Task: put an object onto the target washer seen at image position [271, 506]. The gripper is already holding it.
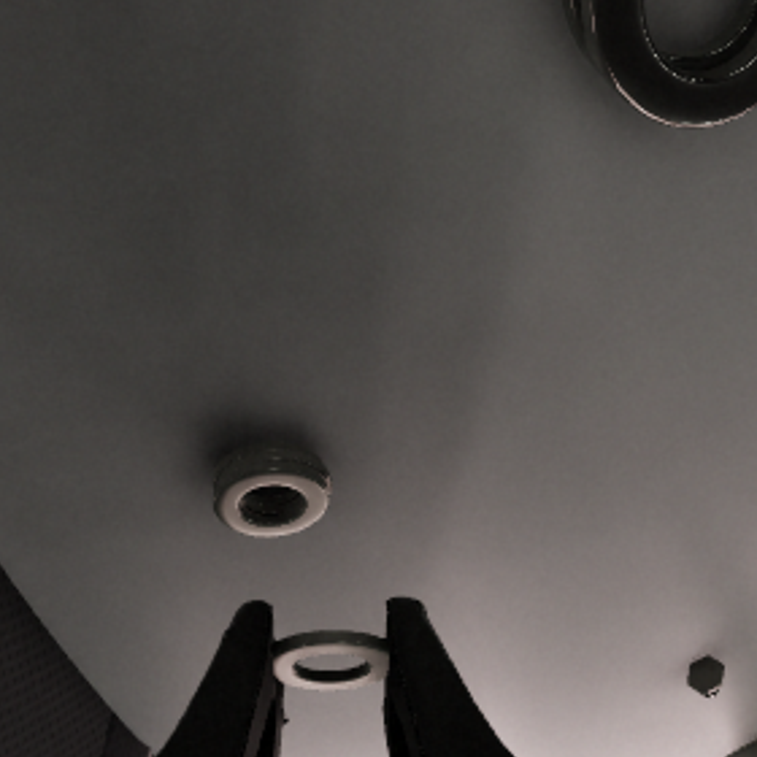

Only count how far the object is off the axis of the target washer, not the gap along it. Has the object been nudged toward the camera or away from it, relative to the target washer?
Away from it

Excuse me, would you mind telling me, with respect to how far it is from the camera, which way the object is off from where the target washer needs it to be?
Too far from the camera

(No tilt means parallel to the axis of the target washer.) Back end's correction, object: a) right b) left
a

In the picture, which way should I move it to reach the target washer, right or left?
left

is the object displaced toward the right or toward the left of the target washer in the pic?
toward the right

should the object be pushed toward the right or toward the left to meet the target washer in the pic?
toward the left
